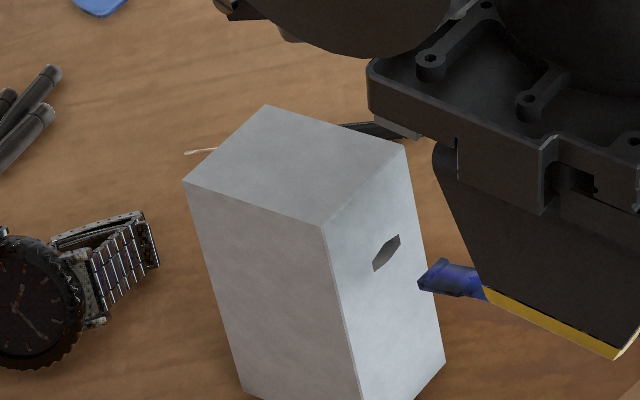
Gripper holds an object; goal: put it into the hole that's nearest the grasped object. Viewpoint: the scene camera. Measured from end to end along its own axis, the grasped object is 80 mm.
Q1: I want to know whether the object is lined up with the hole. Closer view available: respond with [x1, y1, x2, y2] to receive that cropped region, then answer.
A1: [320, 170, 520, 370]
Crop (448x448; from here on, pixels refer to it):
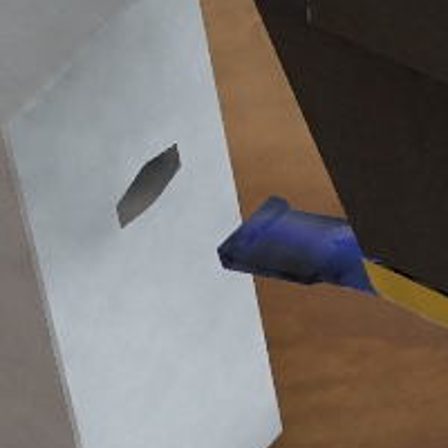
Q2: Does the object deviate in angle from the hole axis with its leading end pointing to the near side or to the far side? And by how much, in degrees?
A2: 7.4° to the far side
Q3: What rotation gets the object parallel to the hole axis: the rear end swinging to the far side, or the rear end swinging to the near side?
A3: far side
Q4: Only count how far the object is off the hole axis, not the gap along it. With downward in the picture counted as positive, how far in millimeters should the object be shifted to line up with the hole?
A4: -1.5 mm
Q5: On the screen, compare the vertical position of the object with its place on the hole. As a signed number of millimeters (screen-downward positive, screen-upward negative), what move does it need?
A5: -1.5 mm
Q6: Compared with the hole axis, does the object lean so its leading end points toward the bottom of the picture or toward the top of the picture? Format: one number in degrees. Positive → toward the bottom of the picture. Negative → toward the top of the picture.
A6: 5.2
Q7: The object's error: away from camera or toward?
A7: Toward the camera.
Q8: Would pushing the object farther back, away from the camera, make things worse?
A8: No
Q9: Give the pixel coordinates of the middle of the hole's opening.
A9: x=148, y=184
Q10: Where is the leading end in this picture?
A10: x=246, y=231
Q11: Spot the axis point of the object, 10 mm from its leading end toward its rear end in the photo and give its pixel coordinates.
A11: x=314, y=246
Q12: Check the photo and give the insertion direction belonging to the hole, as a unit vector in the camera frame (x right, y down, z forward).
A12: [-0.79, -0.26, 0.56]
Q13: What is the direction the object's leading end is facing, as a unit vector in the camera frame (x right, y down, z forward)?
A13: [-0.74, -0.14, 0.66]
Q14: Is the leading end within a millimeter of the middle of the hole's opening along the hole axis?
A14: no
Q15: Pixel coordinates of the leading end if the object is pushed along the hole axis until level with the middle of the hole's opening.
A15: x=124, y=189
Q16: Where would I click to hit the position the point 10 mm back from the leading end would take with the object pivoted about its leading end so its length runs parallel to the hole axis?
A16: x=318, y=255
